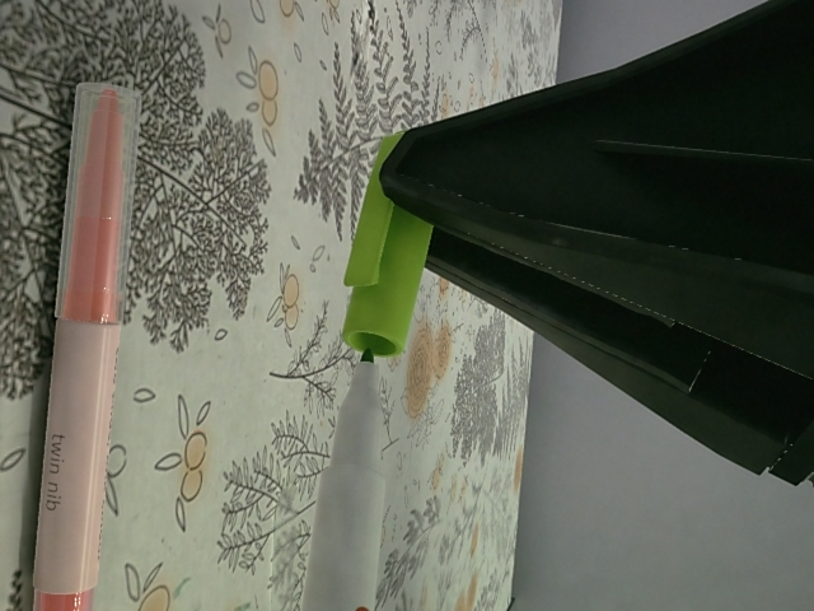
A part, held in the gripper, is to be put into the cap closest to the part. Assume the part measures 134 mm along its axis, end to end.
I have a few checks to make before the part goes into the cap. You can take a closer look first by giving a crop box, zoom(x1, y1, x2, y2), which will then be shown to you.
zoom(260, 270, 470, 480)
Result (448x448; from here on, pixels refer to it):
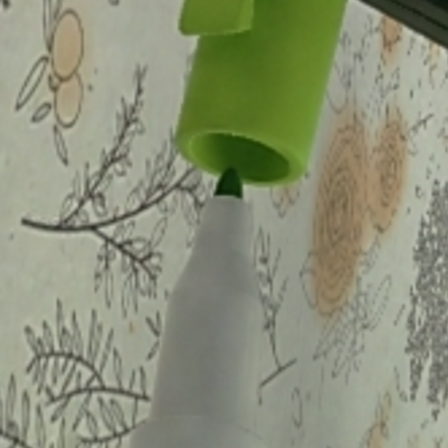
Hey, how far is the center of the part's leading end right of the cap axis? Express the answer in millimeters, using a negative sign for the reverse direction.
0
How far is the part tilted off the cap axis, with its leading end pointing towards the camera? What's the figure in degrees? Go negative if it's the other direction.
-10
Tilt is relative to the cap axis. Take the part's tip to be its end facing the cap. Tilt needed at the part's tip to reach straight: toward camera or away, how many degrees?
Toward, 10°
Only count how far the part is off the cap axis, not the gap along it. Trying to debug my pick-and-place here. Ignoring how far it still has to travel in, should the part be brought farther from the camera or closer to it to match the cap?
Farther
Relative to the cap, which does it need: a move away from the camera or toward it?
away
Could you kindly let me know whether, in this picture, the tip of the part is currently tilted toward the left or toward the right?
The tip is tilted toward the left.
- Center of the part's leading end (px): (231, 167)
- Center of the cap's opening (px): (239, 157)
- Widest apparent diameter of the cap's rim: 103 px
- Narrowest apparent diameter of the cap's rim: 39 px
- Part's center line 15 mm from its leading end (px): (211, 337)
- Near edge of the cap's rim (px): (244, 137)
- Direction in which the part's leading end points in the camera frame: [0.08, -0.82, 0.57]
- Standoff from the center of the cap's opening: 2 mm
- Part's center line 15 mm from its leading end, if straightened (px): (187, 346)
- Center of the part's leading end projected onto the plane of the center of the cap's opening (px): (236, 148)
